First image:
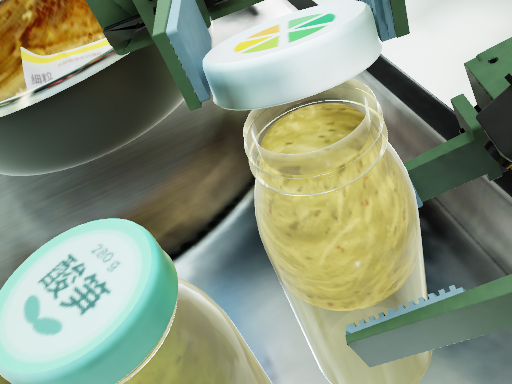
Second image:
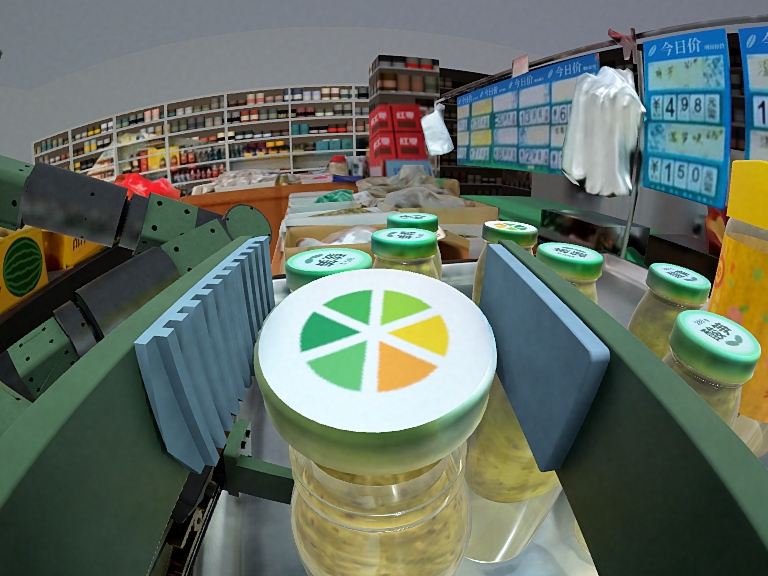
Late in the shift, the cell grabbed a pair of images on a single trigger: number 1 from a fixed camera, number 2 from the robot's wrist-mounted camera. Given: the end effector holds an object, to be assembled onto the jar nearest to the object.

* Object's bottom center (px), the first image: (295, 72)
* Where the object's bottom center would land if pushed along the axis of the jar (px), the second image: (377, 421)
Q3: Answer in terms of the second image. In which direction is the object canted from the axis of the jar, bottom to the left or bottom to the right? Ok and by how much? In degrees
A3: 0.0 degrees
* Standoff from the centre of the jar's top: 15.7 mm
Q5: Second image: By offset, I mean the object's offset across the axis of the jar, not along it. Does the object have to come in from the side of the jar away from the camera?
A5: Yes
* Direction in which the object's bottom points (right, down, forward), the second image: [0.00, 0.82, 0.58]
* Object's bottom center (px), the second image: (375, 372)
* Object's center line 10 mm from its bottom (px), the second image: (374, 341)
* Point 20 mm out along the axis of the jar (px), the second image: (375, 358)
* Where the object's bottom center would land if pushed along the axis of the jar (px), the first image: (306, 114)
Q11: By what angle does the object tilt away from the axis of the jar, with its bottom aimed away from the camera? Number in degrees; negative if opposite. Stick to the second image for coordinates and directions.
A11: 13.9
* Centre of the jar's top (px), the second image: (377, 424)
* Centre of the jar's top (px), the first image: (306, 112)
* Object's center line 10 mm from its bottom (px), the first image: (285, 40)
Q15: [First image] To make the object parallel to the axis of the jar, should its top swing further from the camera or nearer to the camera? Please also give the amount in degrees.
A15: Nearer, 13.9 degrees
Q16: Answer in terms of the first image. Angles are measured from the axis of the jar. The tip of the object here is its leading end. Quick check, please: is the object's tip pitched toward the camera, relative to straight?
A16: Yes
